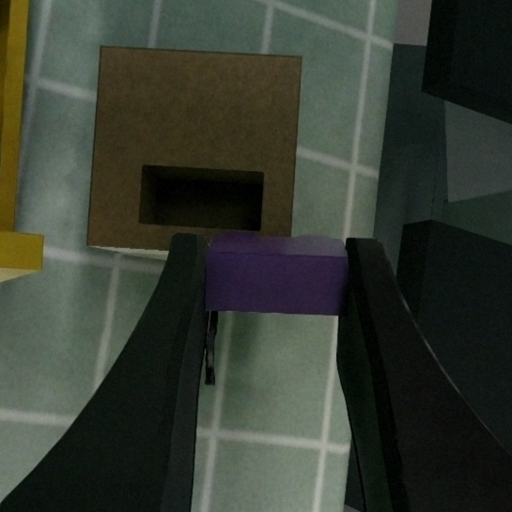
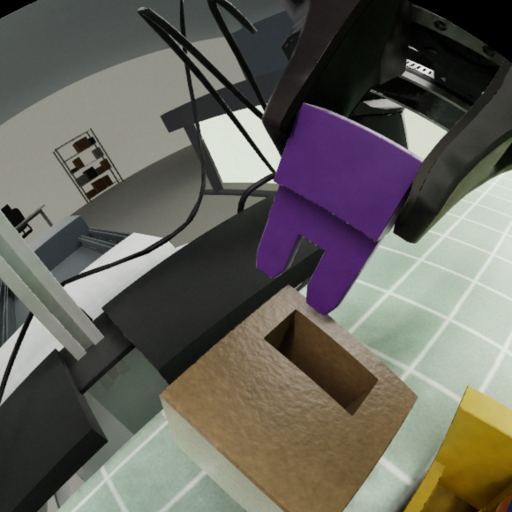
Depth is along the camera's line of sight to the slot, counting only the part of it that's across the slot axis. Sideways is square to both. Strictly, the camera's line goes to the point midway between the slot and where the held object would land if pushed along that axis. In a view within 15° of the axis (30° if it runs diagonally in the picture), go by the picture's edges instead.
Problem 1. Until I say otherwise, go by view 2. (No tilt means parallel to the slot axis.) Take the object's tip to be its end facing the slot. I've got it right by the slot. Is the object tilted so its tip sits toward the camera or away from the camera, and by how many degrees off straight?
Tip toward the camera, 12°
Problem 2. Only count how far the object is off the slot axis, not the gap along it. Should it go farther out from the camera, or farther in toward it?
Farther in toward the camera, 14 mm.
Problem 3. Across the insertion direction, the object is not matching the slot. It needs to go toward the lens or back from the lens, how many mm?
Toward the lens, 14 mm.
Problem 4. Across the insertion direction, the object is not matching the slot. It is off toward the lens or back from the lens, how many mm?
Back from the lens, 14 mm.
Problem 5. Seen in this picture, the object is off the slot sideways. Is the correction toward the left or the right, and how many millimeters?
Toward the right, 16 mm
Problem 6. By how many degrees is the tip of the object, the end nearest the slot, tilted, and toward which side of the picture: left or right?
3° to the left
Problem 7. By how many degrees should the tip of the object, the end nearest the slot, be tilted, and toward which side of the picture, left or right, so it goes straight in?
3° to the right
